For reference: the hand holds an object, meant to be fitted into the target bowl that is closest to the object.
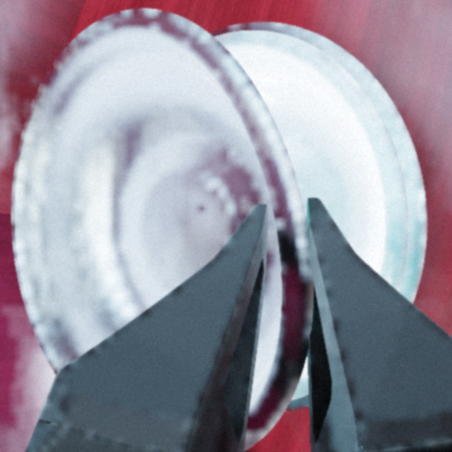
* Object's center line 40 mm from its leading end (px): (109, 242)
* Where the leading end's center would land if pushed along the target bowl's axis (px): (195, 234)

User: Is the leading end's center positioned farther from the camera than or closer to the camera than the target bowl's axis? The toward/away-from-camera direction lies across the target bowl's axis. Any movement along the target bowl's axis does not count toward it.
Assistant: Farther

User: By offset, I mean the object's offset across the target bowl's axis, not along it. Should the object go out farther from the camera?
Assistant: No
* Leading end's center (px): (183, 234)
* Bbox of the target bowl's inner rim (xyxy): [108, 45, 384, 389]
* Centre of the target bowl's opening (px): (208, 217)
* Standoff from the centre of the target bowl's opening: 0.008 m
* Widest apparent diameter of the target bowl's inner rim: 345 px
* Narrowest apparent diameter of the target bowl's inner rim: 275 px
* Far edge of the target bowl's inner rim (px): (107, 217)

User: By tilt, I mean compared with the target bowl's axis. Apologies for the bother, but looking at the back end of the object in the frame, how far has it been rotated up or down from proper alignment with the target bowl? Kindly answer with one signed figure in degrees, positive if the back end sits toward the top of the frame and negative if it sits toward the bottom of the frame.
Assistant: -4°

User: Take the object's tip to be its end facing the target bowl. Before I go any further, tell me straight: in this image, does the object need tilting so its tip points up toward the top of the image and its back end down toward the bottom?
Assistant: No
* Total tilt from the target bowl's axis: 4 degrees
